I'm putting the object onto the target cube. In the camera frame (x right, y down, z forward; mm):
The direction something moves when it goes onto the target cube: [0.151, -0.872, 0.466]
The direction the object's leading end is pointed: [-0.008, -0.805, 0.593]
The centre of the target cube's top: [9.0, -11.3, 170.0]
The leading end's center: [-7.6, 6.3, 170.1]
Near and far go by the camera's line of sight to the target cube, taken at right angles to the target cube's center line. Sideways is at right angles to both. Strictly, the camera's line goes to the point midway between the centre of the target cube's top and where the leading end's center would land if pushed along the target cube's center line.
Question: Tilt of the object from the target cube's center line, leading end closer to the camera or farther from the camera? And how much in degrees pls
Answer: 9° farther

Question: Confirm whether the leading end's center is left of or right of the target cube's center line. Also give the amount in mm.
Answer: 13.3 mm left

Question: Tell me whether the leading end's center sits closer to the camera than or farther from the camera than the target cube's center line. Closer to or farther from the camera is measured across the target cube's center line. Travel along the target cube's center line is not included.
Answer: farther

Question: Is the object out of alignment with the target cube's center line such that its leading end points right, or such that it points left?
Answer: left
